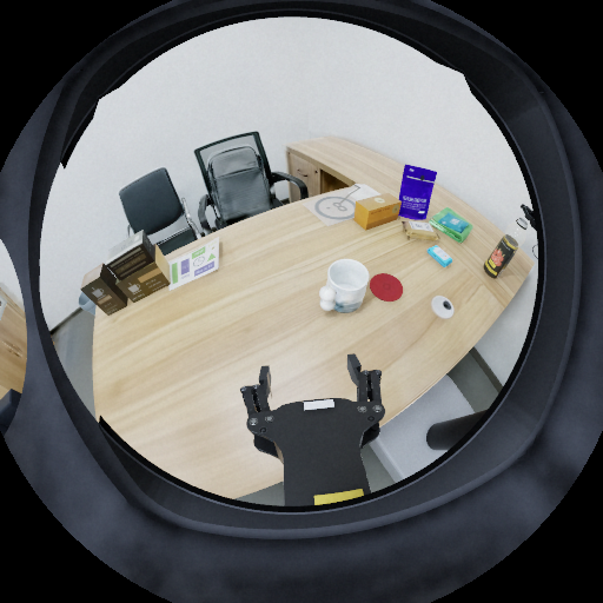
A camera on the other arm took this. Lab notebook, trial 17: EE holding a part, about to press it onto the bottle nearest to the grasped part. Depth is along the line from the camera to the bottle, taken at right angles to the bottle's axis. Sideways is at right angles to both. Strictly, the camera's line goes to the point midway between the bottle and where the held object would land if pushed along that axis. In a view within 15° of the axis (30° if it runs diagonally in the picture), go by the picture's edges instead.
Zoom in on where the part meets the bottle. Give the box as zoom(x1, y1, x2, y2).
zoom(450, 170, 570, 290)
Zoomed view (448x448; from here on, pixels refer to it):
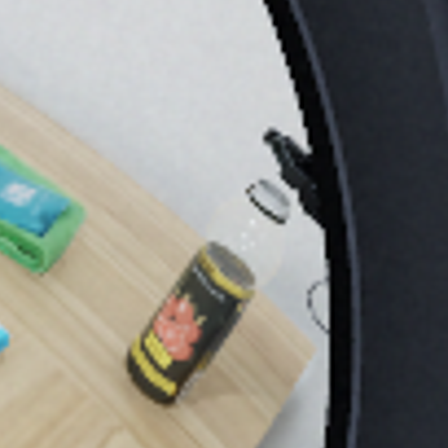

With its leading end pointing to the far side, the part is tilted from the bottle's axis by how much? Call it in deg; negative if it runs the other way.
-16

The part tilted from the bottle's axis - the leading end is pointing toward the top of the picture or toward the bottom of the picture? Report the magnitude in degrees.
28° up

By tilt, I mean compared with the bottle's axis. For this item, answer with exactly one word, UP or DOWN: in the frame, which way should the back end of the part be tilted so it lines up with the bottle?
UP
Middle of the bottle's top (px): (274, 192)
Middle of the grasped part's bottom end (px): (279, 166)
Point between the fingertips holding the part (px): (277, 152)
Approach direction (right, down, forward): [0.05, 0.56, 0.82]
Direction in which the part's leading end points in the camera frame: [-0.41, 0.28, 0.87]

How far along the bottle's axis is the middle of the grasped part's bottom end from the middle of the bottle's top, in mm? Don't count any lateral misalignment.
Unclear from this far: roughly 0 to 29 mm. A closer look would settle it.
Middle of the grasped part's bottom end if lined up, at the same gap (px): (285, 173)
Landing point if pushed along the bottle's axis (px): (269, 184)
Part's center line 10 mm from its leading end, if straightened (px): (284, 156)
